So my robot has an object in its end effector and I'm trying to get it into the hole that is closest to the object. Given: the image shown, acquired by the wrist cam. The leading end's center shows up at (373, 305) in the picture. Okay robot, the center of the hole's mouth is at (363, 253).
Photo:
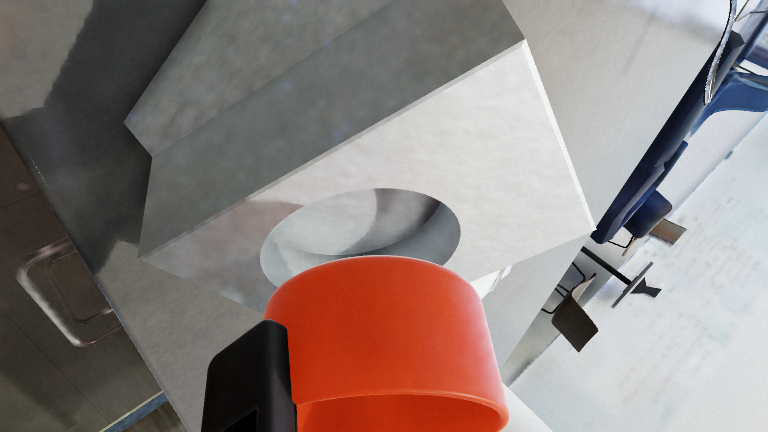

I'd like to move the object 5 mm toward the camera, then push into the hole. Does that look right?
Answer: No. That move goes the wrong way. Tilt the object's tail end 8° right, pivoting on its leading end. Shift the object 5 mm away from the camera. Then guide it straight in.
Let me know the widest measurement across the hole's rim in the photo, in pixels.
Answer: 203 px
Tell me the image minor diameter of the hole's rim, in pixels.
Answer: 109 px
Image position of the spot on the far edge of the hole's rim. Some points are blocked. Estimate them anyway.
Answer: (371, 298)
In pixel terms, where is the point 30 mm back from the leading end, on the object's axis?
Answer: (378, 417)
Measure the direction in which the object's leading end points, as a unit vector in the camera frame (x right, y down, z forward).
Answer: [-0.05, -0.80, 0.60]
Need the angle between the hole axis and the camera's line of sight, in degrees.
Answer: 58°
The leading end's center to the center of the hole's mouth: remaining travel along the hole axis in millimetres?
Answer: 21 mm
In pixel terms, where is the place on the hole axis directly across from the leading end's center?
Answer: (374, 313)
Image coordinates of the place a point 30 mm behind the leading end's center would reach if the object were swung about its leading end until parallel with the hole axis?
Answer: (394, 416)
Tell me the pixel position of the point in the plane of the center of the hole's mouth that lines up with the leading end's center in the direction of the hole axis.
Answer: (362, 244)
